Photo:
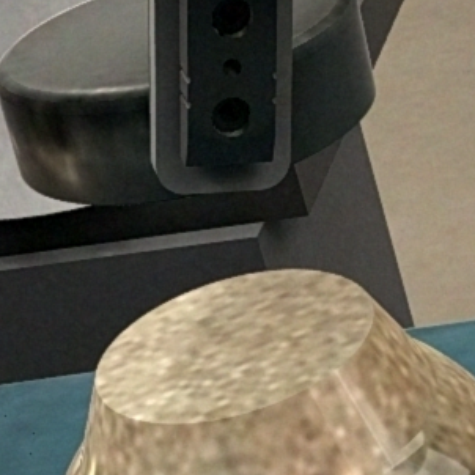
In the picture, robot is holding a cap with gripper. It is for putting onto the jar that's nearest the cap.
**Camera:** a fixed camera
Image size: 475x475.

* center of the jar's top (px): (233, 342)
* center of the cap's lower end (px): (197, 125)
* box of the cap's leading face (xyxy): [20, 54, 376, 206]
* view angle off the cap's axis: 69.6°
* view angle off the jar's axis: 62.5°
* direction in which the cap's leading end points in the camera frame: [0.21, 0.90, 0.39]
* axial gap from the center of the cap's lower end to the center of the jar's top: 43.3 mm

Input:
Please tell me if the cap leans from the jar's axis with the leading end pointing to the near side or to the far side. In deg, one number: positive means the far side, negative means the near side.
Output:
-1.0

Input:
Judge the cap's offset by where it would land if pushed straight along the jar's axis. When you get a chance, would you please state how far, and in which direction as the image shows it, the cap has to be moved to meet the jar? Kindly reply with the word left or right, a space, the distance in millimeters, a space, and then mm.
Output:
left 5.3 mm

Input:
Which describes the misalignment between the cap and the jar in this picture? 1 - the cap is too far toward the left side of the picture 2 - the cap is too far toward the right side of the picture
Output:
2

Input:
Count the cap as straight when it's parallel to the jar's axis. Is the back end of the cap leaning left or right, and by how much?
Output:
Right, 2.8°
